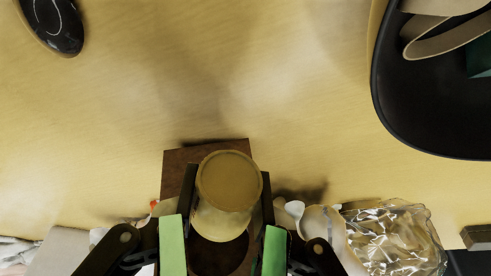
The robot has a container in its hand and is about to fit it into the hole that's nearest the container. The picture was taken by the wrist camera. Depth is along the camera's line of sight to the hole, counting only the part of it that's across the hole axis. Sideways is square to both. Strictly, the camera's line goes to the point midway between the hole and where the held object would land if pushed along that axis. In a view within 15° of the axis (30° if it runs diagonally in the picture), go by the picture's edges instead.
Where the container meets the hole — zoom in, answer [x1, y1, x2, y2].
[100, 76, 300, 276]
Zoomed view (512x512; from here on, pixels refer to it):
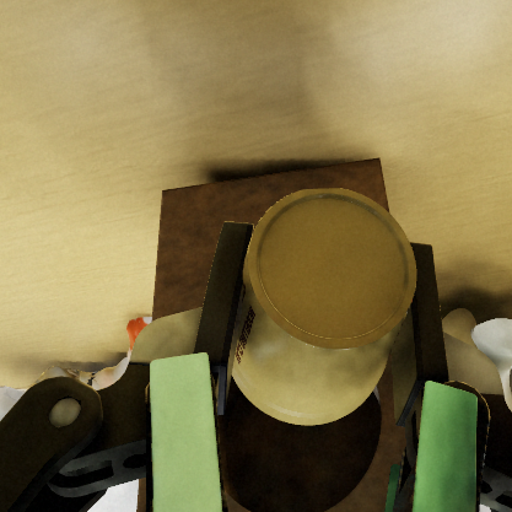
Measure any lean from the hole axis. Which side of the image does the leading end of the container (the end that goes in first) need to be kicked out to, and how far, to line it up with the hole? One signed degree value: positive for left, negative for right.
-12°
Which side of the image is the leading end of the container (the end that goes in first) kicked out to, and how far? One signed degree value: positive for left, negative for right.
12°
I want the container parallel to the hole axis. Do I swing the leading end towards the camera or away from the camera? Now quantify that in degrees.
Towards, 9°
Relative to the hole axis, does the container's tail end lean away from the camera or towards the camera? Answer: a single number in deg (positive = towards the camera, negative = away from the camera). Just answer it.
9
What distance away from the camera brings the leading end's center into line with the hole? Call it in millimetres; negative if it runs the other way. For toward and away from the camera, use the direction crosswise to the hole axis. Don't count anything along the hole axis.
-11
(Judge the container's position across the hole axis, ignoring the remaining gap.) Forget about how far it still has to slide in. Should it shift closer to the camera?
Yes
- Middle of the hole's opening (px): x=292, y=415
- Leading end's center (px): x=306, y=336
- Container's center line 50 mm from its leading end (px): x=332, y=259
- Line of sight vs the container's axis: 20°
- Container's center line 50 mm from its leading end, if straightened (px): x=271, y=250
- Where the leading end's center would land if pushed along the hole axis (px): x=315, y=358
